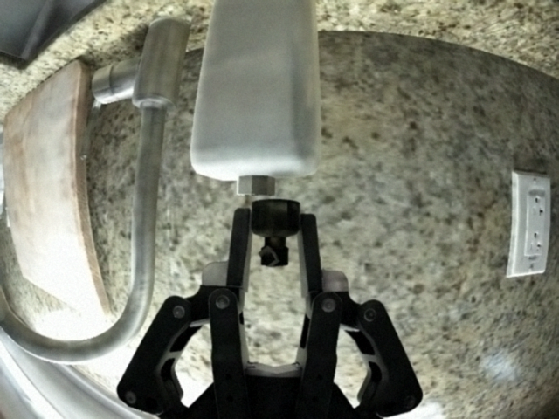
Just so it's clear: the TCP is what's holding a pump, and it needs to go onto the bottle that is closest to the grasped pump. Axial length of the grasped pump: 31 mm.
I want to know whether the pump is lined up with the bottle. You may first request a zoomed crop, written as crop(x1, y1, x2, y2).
crop(200, 150, 340, 290)
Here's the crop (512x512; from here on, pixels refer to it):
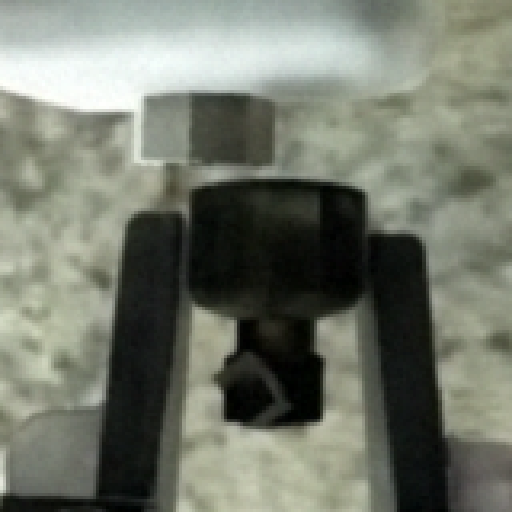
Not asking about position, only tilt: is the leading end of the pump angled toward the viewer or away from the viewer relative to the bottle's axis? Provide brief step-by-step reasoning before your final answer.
Leading end at (278, 191)
30 mm back along its center line: (272, 420)
If it were straight, that would be at (272, 416)
The difference has a component of 6.2 px toward the viewer
At about 1.82 px/mm, that's 6.2 / 1.82 = 3.4 mm
Its tail end leans asin(3.4 / 30) = 7° that way, so its leading end points away from the viewer
Answer: away
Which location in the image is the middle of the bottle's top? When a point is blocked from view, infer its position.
(202, 164)
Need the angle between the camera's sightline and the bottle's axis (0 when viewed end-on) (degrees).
88
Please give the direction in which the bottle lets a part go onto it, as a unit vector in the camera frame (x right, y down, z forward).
[0.03, -1.00, -0.02]
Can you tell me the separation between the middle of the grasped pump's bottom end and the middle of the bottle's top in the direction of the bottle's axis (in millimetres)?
3.6
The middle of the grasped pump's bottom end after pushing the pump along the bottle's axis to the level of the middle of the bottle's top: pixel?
(279, 164)
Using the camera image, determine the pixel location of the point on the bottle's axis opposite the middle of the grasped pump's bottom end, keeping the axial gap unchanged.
(201, 190)
